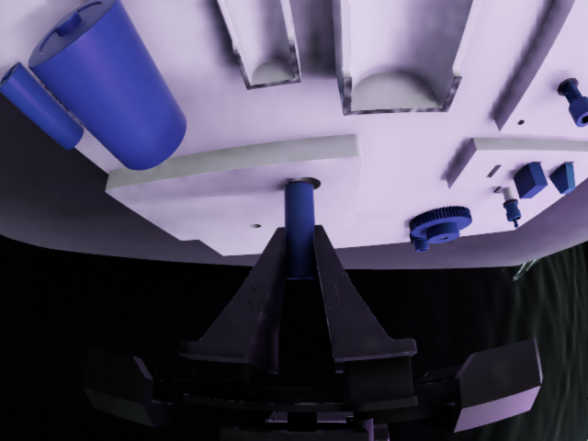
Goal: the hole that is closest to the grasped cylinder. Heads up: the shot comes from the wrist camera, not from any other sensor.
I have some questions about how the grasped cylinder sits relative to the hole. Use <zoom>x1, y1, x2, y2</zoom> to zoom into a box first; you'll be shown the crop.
<zoom>210, 150, 360, 300</zoom>
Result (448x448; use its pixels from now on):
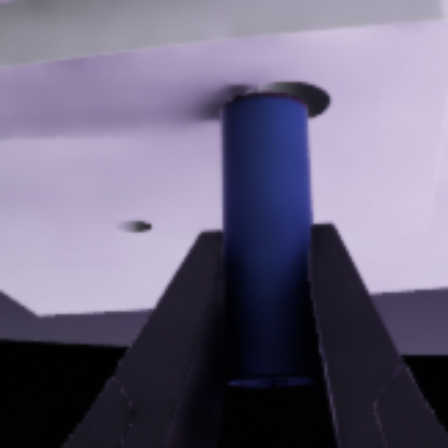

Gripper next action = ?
Swing the grasped cylinder's rear end 4° nearer to the camera, pivoting on its leading end. Move the grasped cylinder 3.7 mm to the right and 2.6 mm further from the camera. Then guide it straight in.

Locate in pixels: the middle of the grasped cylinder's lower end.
(263, 108)

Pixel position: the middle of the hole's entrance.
(284, 104)

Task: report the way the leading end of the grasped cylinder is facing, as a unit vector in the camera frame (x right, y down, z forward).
[-0.03, -0.96, 0.29]

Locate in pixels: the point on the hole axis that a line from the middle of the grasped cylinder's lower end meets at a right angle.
(284, 113)

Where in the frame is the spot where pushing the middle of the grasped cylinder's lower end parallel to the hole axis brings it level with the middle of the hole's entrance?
(263, 98)
